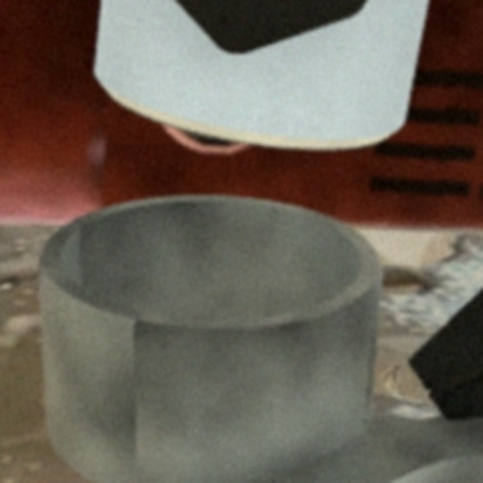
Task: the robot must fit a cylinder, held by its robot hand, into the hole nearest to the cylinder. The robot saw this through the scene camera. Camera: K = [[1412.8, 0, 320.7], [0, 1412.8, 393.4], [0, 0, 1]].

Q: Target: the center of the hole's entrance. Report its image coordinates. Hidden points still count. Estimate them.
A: (212, 254)
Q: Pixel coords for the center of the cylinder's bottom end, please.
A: (249, 106)
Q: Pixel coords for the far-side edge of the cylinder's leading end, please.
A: (247, 72)
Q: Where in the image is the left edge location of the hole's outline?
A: (60, 250)
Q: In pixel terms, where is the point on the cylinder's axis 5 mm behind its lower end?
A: (256, 61)
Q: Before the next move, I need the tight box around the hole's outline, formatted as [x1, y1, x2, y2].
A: [61, 200, 362, 319]
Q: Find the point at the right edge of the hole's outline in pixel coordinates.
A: (362, 259)
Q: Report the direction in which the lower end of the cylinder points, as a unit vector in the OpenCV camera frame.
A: [-0.17, 0.90, 0.41]
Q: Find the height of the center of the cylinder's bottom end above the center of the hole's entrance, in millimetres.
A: 17.8
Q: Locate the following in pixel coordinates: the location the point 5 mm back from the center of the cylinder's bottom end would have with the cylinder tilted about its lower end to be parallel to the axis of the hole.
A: (250, 62)
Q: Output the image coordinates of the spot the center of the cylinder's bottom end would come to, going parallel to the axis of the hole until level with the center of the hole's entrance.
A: (245, 254)
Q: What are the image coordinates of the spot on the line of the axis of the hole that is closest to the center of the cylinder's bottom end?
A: (214, 106)
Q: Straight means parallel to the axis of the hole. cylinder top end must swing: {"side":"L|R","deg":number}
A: {"side":"L","deg":7}
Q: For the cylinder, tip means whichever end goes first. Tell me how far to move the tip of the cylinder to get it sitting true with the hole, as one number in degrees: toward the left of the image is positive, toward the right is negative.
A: -7°
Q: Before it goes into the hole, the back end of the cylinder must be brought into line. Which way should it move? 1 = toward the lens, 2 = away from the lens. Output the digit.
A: 1
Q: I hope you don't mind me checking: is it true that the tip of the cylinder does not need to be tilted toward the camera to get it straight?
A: Yes
